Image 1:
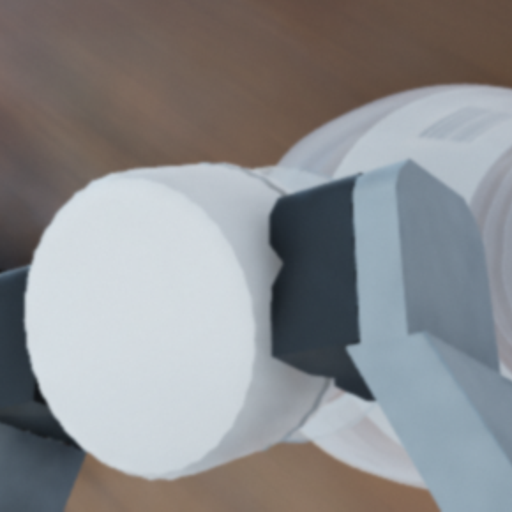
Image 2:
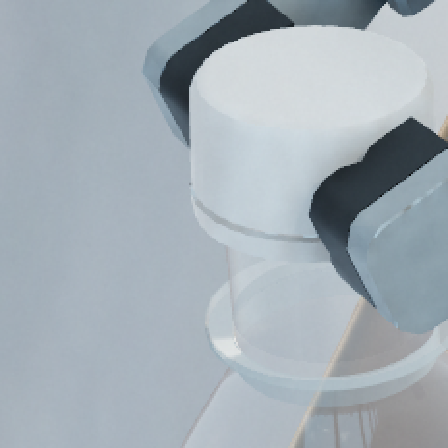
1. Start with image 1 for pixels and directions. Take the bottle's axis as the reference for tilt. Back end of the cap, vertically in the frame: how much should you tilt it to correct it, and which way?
3°, up
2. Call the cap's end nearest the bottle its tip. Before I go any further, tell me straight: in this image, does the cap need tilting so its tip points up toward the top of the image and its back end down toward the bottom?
No
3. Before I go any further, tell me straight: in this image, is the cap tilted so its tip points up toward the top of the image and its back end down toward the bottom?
Yes
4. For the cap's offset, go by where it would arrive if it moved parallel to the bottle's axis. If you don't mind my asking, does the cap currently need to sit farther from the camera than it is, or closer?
farther
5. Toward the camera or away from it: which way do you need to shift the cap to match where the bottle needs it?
Away
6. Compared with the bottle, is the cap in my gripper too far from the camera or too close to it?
It's too close to the camera.
